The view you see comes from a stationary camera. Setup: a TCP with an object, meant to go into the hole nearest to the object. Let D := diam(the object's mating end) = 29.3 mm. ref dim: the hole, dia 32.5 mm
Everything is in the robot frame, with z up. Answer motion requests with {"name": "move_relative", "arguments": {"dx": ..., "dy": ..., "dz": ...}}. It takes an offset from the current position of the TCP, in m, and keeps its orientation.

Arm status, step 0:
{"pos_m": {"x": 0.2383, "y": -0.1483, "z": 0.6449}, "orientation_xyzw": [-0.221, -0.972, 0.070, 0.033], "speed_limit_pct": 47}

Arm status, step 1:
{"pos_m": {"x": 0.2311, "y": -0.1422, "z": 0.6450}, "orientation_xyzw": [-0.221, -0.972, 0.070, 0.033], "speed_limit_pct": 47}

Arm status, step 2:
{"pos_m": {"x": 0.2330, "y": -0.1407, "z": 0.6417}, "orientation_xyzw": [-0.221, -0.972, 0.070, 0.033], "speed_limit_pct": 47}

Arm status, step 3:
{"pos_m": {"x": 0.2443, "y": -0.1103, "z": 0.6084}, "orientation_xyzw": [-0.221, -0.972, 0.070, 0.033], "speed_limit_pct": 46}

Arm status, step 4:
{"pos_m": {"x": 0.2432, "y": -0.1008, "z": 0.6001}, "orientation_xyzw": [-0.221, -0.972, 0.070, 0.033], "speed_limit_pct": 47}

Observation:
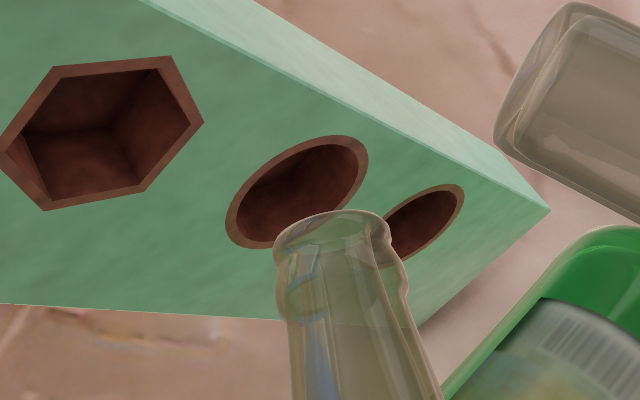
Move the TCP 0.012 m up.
{"name": "move_relative", "arguments": {"dx": 0.0000, "dy": 0.0000, "dz": 0.0120}}

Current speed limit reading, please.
47%
